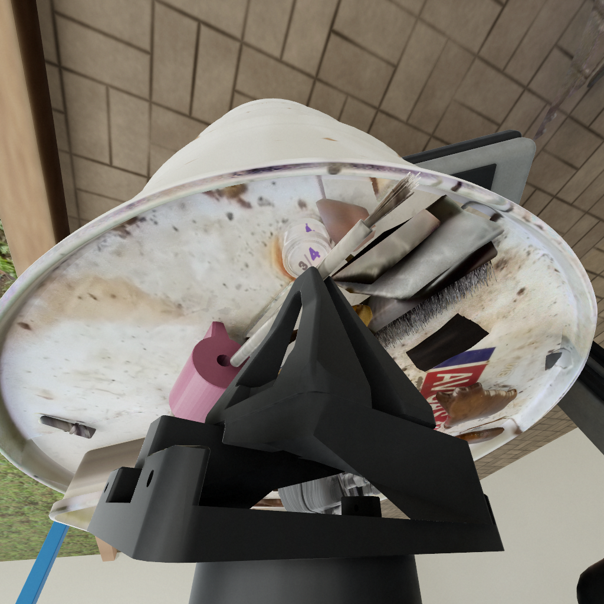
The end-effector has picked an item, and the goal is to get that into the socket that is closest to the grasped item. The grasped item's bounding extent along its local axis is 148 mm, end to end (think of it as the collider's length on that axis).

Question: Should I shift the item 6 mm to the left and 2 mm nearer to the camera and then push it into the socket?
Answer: Not yet. Swing the item's back end 8 degrees to the left, pivoting on its leading end. Then make that move, and guide it straight in.
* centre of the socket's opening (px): (224, 360)
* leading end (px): (234, 362)
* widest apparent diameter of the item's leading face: 11 px
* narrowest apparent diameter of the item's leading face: 9 px
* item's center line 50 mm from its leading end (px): (279, 318)
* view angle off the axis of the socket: 42 degrees
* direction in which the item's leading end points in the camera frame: [-0.63, 0.61, 0.48]
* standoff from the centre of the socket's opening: 1 mm
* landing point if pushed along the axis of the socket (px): (233, 363)
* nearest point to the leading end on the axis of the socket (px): (224, 359)
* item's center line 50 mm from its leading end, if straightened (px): (270, 311)
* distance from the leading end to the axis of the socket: 7 mm
